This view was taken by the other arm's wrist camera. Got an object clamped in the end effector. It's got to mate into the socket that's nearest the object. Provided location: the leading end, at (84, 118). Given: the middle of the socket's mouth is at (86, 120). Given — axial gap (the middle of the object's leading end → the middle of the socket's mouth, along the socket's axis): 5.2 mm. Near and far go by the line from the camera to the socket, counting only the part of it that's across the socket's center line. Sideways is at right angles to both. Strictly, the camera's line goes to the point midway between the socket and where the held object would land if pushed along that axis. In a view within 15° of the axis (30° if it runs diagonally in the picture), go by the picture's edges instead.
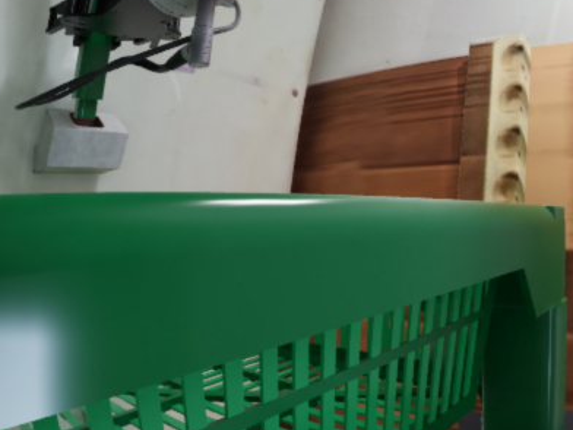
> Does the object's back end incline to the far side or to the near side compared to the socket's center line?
far side
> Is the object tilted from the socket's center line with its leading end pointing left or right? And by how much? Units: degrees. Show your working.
Leading end at (84, 118)
50 mm back along its center line: (94, 51)
If it were straight, that would be at (103, 54)
The difference has a component of 10.0 px left
At about 1.22 px/mm, that's 10.0 / 1.22 = 8.2 mm
Its back end leans asin(8.2 / 50) = 9° that way, so its leading end points right
Answer: 9 degrees right
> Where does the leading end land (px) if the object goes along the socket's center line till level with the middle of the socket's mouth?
(82, 124)
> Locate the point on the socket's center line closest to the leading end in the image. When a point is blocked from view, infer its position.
(88, 113)
